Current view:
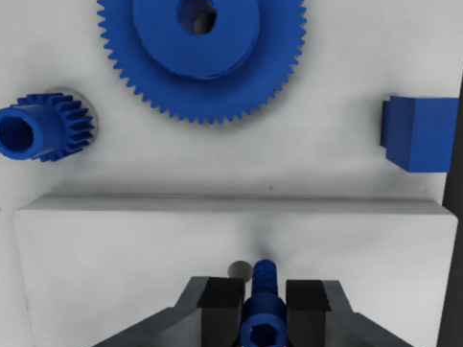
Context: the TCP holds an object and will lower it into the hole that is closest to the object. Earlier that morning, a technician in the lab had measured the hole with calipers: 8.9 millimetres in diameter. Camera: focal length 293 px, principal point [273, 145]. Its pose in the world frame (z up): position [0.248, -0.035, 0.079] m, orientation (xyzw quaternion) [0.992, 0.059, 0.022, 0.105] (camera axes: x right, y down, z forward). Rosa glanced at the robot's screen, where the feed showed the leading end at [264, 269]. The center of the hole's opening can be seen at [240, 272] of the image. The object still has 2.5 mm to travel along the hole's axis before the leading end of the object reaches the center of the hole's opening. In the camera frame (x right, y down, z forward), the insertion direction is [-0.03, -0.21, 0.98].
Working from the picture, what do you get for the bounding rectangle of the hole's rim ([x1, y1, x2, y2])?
[227, 261, 253, 283]
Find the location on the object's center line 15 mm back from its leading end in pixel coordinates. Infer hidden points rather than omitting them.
[264, 299]
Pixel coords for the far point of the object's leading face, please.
[264, 280]
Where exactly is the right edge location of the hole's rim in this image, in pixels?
[253, 273]
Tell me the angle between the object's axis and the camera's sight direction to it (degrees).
32.5
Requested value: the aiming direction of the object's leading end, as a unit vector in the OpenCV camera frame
[-0.02, -0.17, 0.99]
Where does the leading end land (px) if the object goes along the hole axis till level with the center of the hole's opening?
[264, 264]
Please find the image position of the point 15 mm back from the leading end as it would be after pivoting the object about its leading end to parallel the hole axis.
[264, 301]
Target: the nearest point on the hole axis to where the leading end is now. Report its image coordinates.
[240, 277]
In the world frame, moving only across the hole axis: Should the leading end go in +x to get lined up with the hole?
no
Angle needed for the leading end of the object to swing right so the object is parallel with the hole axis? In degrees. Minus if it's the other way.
-0.7
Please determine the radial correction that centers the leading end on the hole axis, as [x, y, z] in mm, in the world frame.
[-8.1, -3.9, 0.0]
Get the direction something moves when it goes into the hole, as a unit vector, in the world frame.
[0.00, 0.00, -1.00]
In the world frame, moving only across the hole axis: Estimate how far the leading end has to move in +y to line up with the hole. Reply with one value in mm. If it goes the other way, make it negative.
-3.9
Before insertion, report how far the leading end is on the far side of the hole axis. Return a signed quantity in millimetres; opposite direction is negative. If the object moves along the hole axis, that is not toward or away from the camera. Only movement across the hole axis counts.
-3.4
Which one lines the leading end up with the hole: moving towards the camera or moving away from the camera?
away
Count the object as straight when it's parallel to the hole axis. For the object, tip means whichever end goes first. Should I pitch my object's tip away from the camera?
No.
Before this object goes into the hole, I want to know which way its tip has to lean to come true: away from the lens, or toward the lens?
Toward the lens
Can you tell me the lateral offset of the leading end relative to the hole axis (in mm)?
9.0
